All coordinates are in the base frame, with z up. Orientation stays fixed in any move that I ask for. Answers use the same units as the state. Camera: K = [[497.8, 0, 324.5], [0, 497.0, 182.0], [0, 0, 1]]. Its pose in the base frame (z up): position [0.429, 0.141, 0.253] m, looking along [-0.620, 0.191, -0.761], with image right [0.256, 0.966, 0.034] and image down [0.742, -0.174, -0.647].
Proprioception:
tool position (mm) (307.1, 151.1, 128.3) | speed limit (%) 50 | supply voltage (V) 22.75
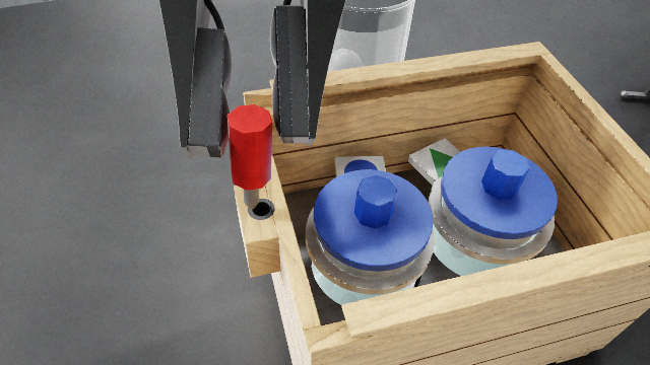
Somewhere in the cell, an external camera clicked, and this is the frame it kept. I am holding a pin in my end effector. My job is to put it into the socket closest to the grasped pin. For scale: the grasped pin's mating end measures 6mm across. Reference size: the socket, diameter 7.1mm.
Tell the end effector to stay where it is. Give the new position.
(307.1, 151.1, 128.3)
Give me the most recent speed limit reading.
50%
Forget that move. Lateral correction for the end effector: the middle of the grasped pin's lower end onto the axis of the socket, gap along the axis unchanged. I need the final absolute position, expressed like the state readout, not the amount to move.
(306.8, 154.8, 128.3)
